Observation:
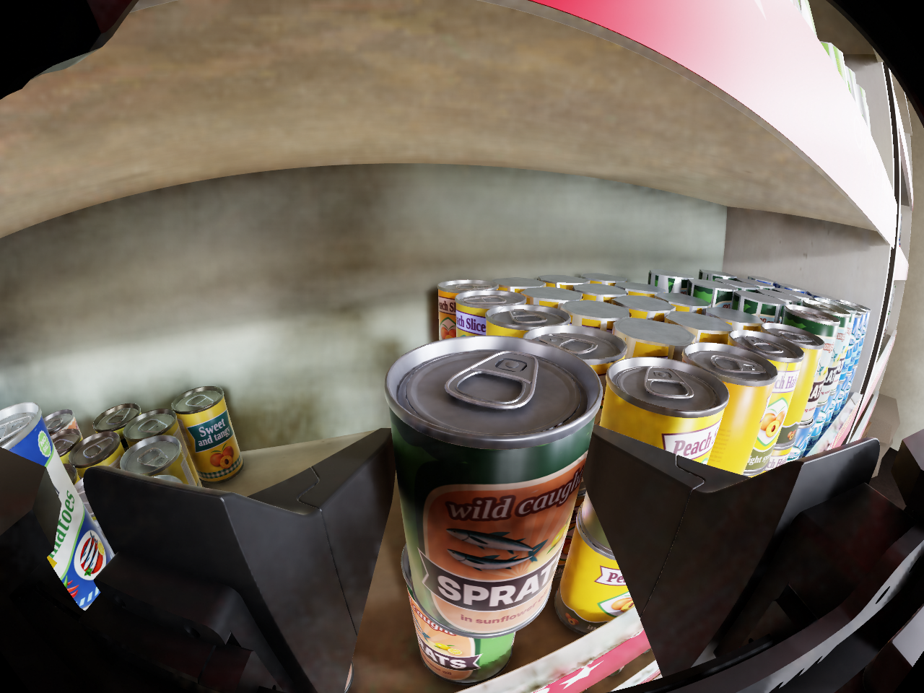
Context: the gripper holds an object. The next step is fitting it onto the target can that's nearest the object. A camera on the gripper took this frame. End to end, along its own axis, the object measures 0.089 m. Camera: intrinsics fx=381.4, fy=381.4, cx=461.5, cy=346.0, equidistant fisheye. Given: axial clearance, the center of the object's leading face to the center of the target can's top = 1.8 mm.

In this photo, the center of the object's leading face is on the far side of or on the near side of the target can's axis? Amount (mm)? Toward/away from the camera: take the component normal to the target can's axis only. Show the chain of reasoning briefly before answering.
Leading end at (481, 578), target can at (465, 556)
Gap along the axis ≈ 1.8 mm
Pushed straight on, it lands at (481, 581)
Its miss has a component of 24.9 px to the near side
Scale that way ≈ 1.9 px/mm
Offset = 24.9 / 1.9 = 13.1 mm
Final answer: 13.1 mm to the near side
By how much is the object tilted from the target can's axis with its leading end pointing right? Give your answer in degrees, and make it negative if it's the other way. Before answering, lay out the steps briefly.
Leading end at (481, 578)
50 mm back along its center line: (487, 489)
If it were straight, that would be at (485, 484)
The difference has a component of 2.2 px right
At about 3.33 px/mm, that's 2.2 / 3.33 = 0.7 mm
Its tail end leans asin(0.7 / 50) = 1° that way, so its leading end points left
Final answer: -1
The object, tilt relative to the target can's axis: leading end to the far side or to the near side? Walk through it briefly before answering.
If it were straight, the object would be seen about 35° from end-on
It's seen about 33° from end-on
Its tail end leans 35 - 33 = 2° to the near side, so its leading end points to the far side
Final answer: far side
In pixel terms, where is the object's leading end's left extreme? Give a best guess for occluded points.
(412, 575)
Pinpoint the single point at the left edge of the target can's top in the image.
(401, 553)
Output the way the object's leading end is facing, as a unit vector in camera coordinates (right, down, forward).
[0.00, 0.92, 0.38]
